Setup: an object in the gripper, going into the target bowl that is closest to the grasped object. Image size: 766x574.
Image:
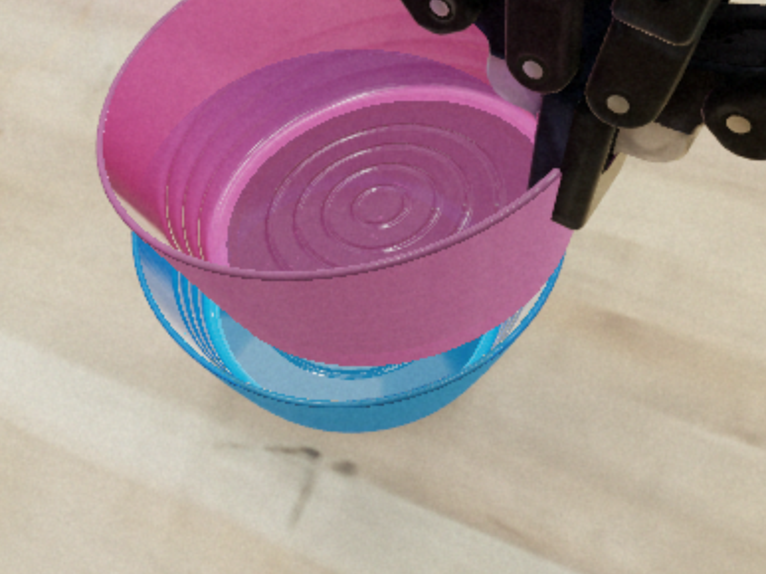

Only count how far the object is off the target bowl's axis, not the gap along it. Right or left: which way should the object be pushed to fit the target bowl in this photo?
It should be pushed to the left.

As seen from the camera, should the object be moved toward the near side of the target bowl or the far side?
far

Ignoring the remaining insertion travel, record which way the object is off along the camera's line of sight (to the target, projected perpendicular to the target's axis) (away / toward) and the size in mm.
Toward, 12.8 mm

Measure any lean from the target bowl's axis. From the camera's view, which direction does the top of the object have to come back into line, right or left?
Right

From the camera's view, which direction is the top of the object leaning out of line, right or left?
Left

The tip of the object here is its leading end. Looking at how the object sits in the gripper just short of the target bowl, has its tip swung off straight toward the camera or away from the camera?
Its tip has swung 8.2° toward the camera.

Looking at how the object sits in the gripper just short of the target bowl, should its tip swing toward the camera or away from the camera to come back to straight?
Its tip should swing 8.2° away from the camera.

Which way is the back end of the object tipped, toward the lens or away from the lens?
Away from the lens
